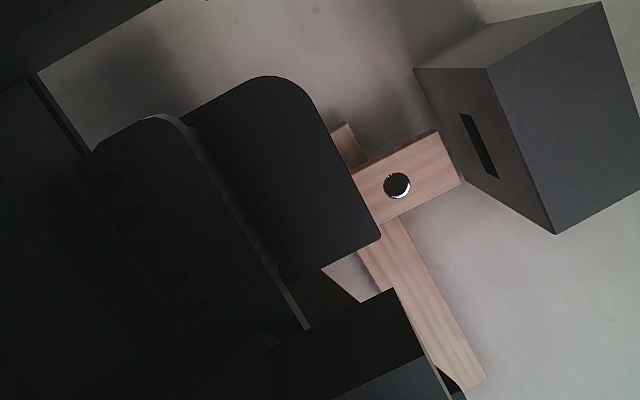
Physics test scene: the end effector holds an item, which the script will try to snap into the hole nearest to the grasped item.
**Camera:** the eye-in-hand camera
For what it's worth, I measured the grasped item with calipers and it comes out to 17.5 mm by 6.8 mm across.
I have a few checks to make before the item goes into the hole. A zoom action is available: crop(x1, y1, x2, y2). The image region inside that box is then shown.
crop(280, 0, 530, 250)
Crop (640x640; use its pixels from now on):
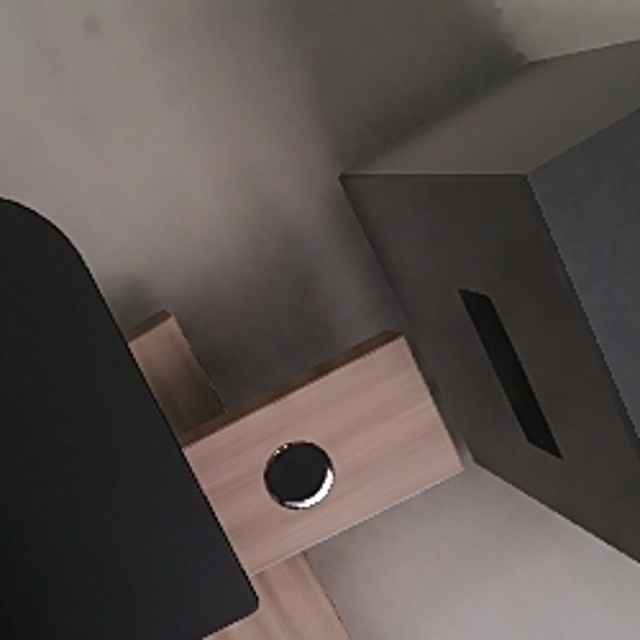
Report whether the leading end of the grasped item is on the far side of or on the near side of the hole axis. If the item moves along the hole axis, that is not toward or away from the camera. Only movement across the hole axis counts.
far side
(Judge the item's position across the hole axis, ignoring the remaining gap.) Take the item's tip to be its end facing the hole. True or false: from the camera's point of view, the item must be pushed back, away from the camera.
False
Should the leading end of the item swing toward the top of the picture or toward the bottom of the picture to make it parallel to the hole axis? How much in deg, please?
up, 2.8°
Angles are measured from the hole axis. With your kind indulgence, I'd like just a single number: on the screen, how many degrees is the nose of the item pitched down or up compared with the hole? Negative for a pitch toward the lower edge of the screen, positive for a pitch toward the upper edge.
-2.8°
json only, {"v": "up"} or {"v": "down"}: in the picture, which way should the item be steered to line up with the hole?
{"v": "down"}
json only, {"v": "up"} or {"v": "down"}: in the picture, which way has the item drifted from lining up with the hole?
{"v": "up"}
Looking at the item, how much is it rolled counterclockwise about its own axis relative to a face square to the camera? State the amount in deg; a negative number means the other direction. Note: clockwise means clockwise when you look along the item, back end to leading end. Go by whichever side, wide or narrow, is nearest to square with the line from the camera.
-15.7
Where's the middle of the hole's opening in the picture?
[510, 373]
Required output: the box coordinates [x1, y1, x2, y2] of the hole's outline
[456, 287, 565, 461]
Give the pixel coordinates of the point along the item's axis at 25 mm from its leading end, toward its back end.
[232, 497]
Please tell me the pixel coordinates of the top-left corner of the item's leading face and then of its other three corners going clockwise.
[389, 327], [404, 333], [466, 470], [448, 458]
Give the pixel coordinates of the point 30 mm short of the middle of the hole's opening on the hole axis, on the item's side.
[255, 518]
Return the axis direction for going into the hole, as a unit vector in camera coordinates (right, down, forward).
[0.87, -0.50, -0.07]
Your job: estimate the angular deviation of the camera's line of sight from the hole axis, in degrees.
73.8°
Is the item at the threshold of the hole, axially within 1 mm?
no
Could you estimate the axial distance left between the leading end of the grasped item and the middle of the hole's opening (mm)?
5.6 mm
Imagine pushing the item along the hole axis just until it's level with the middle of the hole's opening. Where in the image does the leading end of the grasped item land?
[471, 373]
